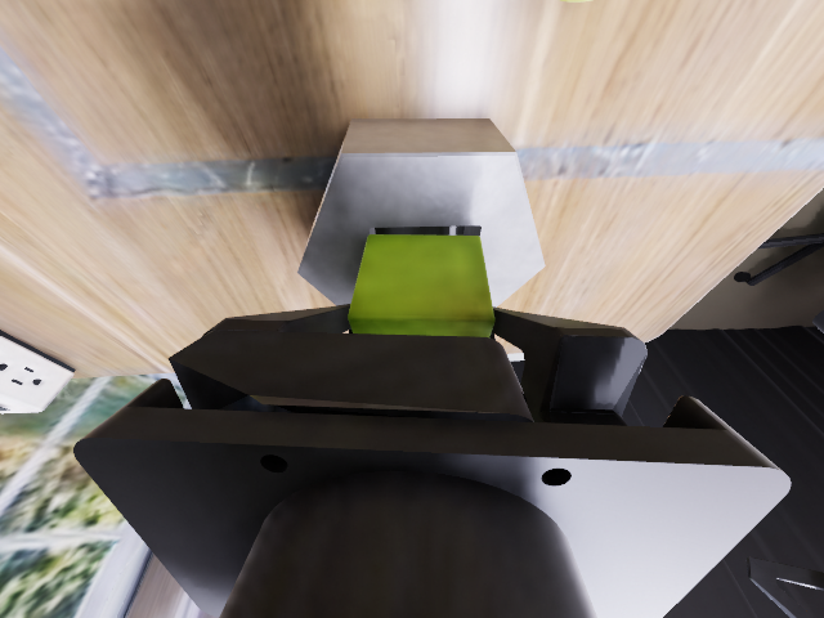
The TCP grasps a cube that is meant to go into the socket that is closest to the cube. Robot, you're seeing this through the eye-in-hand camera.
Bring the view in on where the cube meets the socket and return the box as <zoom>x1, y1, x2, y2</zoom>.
<zoom>340, 160, 570, 390</zoom>
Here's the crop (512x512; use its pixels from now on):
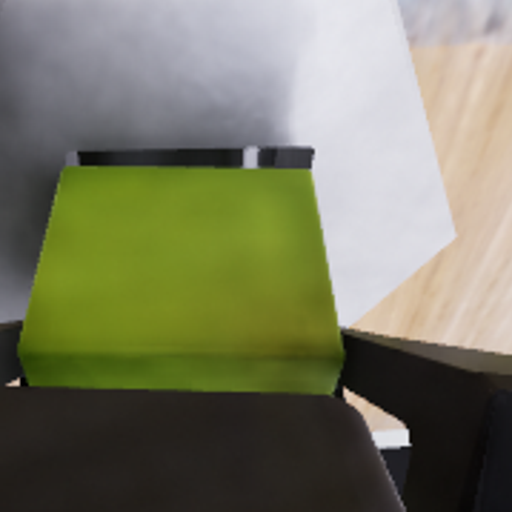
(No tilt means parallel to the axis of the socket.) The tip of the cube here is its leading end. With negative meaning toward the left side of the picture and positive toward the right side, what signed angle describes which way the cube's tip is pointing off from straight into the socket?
+6°
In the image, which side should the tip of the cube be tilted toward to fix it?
Left
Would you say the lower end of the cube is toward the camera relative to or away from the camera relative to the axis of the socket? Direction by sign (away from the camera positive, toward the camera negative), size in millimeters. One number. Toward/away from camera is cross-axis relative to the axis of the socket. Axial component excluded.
0
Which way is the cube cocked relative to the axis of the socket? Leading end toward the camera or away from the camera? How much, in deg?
toward, 1 degree
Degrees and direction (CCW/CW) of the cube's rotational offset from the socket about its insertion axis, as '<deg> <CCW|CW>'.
2 CCW
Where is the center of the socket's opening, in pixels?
(186, 245)
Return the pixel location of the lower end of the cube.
(185, 256)
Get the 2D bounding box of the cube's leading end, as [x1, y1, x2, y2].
[61, 162, 313, 328]
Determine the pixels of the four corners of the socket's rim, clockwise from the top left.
(64, 151), (316, 146), (277, 316), (84, 322)
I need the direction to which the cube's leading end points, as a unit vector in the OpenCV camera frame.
[0.05, -0.77, 0.63]
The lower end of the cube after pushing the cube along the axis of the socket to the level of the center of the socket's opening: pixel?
(183, 246)
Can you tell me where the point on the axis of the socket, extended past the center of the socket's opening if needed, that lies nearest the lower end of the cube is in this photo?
(187, 254)
